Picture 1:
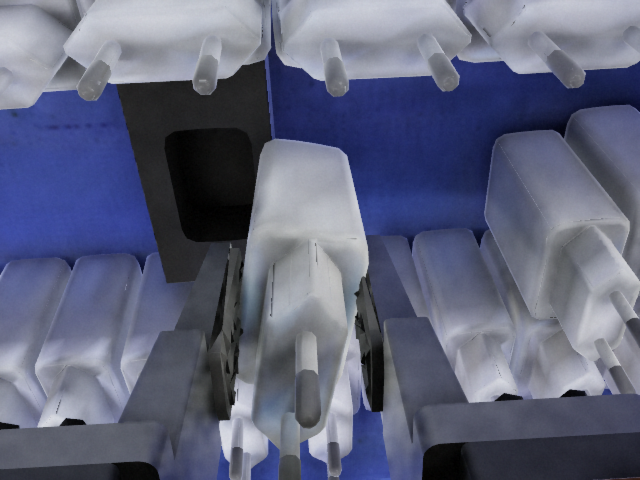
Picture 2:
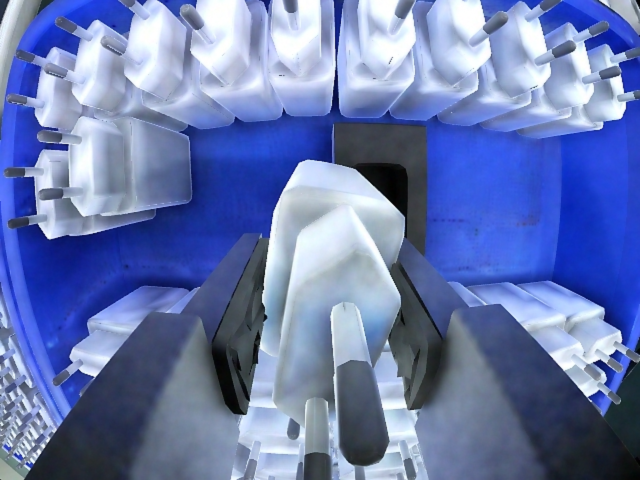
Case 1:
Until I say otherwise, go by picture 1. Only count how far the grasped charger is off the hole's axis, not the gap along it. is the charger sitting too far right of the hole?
yes

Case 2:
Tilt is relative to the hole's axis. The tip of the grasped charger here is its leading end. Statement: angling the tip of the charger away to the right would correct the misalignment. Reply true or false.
false

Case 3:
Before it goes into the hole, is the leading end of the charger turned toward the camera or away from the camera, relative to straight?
away

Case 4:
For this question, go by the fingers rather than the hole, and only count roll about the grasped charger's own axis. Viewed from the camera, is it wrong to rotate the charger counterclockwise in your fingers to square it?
No

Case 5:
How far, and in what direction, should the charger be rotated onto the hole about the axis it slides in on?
12 degrees counterclockwise

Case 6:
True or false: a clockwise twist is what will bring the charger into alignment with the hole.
False

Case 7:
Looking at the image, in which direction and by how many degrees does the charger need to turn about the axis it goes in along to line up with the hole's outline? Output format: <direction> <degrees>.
counterclockwise 12

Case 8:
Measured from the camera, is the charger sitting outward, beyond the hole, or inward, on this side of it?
Inward

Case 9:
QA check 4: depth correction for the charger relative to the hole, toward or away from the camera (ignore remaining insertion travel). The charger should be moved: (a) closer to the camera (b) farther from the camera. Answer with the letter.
b
